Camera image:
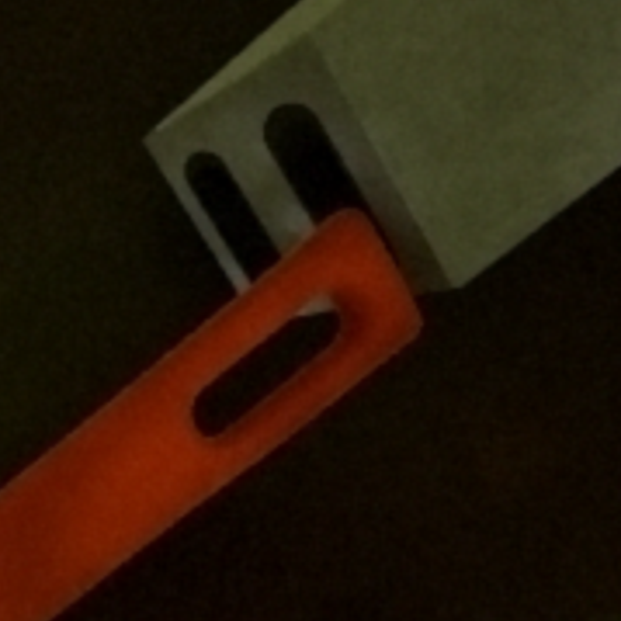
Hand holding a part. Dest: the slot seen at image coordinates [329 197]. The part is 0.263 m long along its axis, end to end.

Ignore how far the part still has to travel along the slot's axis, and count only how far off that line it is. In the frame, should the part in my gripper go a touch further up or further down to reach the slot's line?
up
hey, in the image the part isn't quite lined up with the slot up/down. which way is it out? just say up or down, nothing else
down
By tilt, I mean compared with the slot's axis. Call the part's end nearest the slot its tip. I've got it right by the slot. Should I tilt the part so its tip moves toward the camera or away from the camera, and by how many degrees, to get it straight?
Tip toward the camera, 8°
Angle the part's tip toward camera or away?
toward
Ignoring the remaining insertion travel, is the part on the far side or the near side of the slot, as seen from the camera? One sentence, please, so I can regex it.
It is on the near side.
